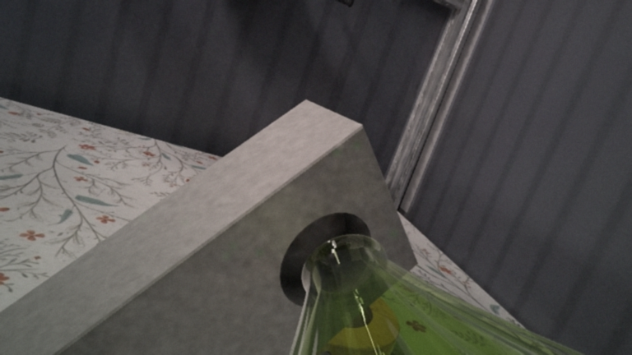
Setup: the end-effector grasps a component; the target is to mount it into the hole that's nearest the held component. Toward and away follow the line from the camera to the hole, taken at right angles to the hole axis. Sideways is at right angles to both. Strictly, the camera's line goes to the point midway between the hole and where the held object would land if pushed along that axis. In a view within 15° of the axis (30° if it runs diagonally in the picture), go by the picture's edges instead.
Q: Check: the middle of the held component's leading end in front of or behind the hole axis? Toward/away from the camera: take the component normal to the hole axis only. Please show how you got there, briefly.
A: Leading end at [343, 267], hole at [328, 261]
Gap along the axis ≈ 13.5 mm
Pushed straight in, it lands at [323, 248]
Its miss has a component of 12.3 px toward the viewer
Scale that way ≈ 1.89 px/mm
Offset = 12.3 / 1.89 = 6.5 mm
Answer: In front
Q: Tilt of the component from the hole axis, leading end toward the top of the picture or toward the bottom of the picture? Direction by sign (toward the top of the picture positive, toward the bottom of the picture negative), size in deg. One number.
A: 18
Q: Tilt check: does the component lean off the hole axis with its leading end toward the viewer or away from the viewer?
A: Away
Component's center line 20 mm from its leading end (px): [361, 311]
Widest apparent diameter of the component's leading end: 88 px
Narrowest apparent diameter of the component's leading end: 63 px
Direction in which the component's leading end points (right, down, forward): [-0.23, -0.50, 0.83]
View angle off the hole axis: 46°
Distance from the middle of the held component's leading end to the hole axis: 6.9 mm
